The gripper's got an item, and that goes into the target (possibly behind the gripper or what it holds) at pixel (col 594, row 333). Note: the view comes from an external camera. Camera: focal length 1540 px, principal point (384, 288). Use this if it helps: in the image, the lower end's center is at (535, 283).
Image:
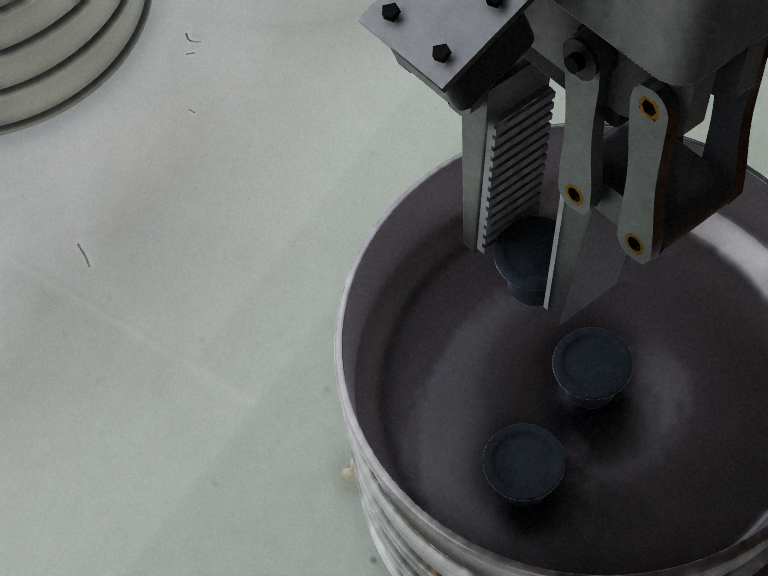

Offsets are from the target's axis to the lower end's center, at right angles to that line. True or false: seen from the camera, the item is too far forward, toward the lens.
False

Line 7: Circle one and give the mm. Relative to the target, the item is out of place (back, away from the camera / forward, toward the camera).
Back, away from the camera, 5.4 mm

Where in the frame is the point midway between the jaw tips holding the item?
(540, 255)

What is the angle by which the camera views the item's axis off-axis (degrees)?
34°

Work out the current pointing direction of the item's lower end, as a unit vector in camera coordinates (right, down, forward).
[0.05, 0.55, 0.83]

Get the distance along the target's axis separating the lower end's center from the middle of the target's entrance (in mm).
17.8 mm

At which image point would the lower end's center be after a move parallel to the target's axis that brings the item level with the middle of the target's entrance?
(535, 314)

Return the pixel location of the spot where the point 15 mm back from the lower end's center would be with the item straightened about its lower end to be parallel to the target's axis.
(536, 256)

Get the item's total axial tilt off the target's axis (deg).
3°
